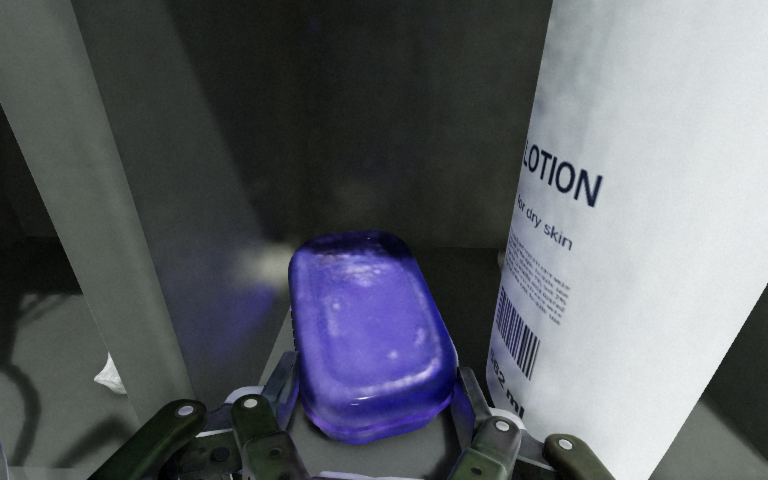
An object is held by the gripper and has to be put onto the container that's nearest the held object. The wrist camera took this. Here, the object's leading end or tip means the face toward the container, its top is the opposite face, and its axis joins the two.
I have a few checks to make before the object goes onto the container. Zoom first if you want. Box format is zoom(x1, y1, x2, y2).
zoom(170, 130, 520, 480)
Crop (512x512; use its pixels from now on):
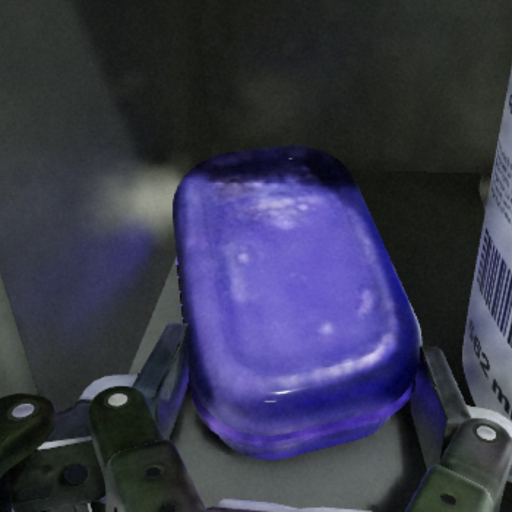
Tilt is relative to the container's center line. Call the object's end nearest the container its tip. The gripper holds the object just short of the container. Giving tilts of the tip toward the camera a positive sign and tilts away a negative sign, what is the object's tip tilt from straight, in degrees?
-15°
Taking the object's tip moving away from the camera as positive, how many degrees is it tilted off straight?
15°
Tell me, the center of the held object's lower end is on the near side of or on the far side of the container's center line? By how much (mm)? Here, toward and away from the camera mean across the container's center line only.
0.5 mm to the near side
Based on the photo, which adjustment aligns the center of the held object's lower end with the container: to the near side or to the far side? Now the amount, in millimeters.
0.5 mm to the far side
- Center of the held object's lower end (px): (285, 265)
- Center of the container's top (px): (284, 298)
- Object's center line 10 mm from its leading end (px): (286, 248)
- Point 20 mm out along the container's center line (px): (283, 253)
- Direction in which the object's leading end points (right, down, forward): [-0.07, 0.73, 0.68]
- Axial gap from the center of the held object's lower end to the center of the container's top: 15.1 mm
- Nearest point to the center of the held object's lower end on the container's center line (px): (283, 265)
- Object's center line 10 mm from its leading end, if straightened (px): (285, 242)
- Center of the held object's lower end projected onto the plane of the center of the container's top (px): (286, 299)
